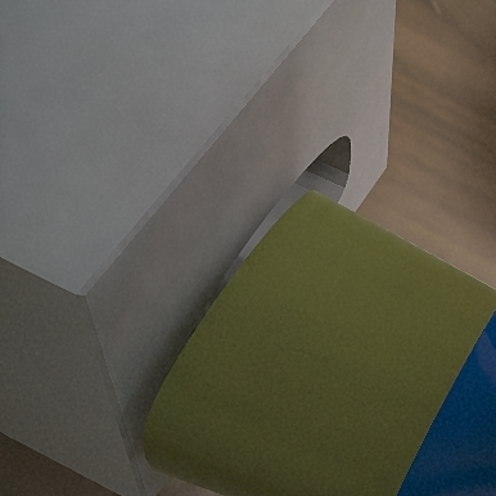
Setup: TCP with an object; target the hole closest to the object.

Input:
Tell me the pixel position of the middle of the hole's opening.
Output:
[274, 256]
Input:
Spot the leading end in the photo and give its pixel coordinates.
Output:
[241, 322]
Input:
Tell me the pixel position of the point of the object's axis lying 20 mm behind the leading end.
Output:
[349, 369]
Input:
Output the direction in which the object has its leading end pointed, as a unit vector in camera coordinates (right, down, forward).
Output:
[-0.91, -0.35, 0.21]
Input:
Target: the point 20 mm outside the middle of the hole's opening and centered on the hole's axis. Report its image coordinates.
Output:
[374, 302]
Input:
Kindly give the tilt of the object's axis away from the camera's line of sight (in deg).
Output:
69.3
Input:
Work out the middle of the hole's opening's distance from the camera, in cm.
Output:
21.4 cm
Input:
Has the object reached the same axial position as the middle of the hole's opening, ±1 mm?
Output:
No
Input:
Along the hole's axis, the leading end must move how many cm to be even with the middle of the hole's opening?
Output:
0.48 cm
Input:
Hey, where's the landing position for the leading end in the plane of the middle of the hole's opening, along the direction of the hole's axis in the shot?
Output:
[216, 310]
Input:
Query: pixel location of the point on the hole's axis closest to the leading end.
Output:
[298, 267]
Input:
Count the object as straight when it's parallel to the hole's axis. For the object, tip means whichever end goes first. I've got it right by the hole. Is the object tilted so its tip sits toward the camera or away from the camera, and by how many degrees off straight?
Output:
Tip away from the camera, 1.9°
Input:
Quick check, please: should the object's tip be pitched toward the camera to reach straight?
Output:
Yes
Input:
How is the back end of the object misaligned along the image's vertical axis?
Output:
Tilted up
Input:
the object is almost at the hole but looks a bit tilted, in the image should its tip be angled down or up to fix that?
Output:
its tip should be angled up.
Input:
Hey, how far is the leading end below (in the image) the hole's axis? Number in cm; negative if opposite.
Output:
1.25
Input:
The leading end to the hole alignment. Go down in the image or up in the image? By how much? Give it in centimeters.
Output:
1.25 cm up
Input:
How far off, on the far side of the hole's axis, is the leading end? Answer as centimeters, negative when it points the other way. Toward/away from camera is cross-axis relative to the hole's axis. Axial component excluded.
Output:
-1.41
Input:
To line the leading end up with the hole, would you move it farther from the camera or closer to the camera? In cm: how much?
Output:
1.41 cm farther
